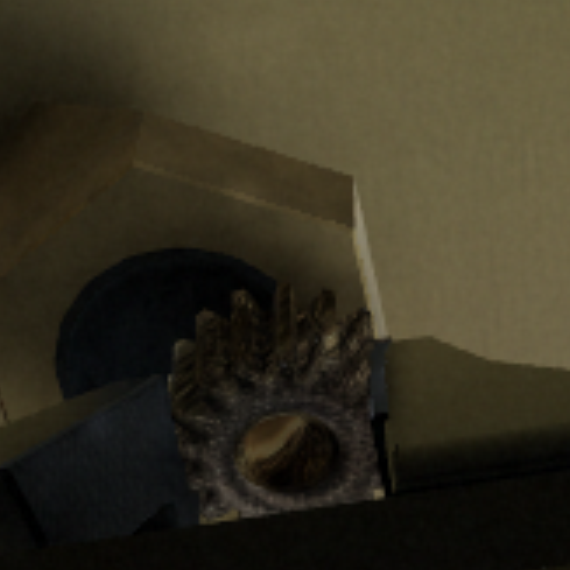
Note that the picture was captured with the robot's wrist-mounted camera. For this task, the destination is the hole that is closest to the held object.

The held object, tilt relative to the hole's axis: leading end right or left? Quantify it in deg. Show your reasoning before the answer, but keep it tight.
Leading end at (285, 378)
10 mm back along its center line: (286, 447)
If it were straight, that would be at (282, 434)
The difference has a component of 4.8 px right
At about 11.56 px/mm, that's 4.8 / 11.56 = 0.4 mm
Its rear end leans asin(0.4 / 10) = 2° that way, so its leading end points left
Answer: left, 2°

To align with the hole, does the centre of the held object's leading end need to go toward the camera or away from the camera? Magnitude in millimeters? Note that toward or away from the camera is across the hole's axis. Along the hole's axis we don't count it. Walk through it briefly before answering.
Leading end at (285, 378), hole at (185, 364)
Gap along the axis ≈ 3.4 mm
Pushed straight in, it lands at (285, 360)
Its miss has a component of 12.3 px toward the camera
Scale that way ≈ 9.54 px/mm
Offset = 12.3 / 9.54 = 1.3 mm
Answer: away, 1.3 mm

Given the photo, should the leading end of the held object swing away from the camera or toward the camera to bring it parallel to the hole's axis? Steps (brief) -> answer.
If it were straight, the held object would be seen about 29° from end-on
It's seen about 36° from end-on
Its rear end leans 36 - 29 = 7° away from the camera, so its leading end points toward the camera
Answer: away
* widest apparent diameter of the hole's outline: 237 px
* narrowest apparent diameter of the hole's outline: 205 px
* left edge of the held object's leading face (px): (168, 372)
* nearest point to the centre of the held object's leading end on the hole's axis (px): (183, 382)
